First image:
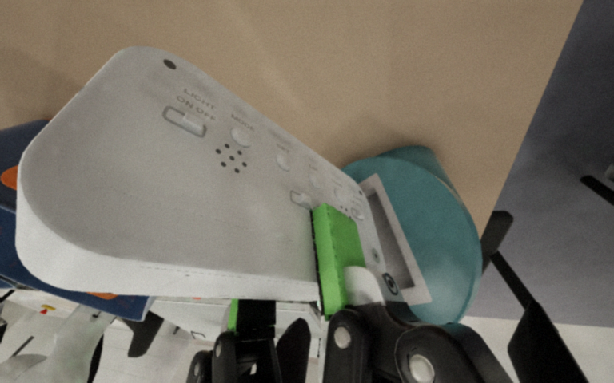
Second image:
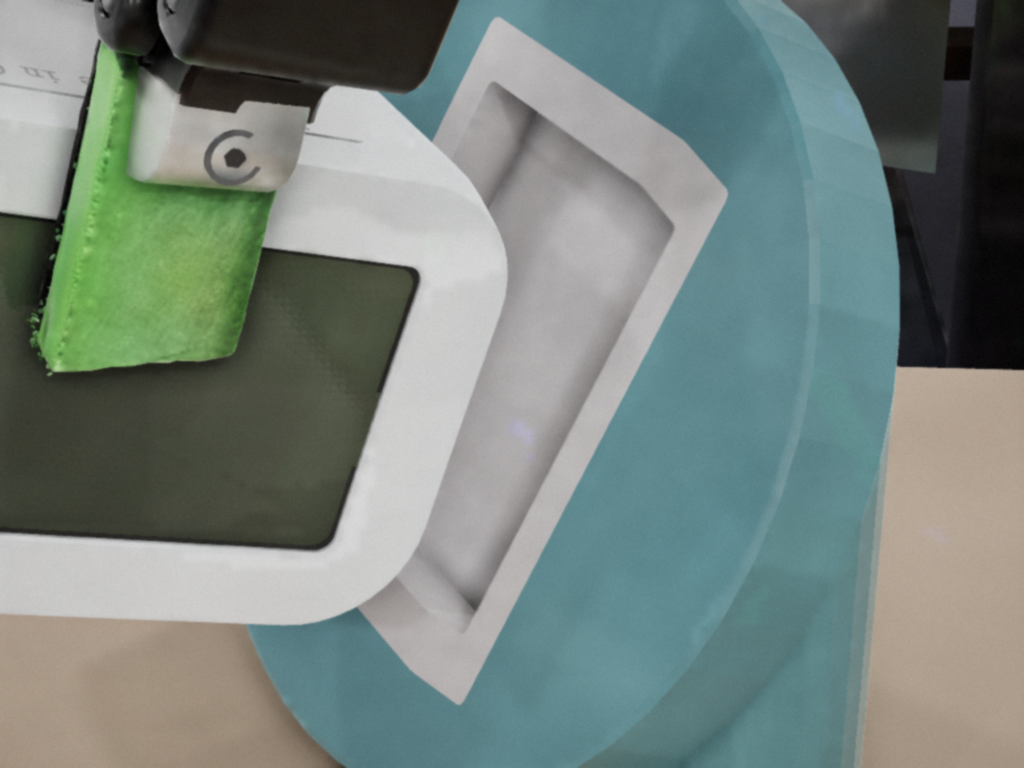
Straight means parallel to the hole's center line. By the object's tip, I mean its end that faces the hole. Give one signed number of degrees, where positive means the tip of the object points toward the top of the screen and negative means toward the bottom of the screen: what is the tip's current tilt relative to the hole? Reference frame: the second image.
7
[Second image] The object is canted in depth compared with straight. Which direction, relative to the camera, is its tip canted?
Toward the camera
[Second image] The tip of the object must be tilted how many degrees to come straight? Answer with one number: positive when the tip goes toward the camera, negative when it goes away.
-10°
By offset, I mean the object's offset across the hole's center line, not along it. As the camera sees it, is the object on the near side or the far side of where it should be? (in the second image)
the near side
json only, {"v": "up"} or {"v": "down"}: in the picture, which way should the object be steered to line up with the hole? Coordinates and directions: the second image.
{"v": "up"}
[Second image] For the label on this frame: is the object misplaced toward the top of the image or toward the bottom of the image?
Bottom
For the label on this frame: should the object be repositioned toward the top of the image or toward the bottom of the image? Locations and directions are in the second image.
Top
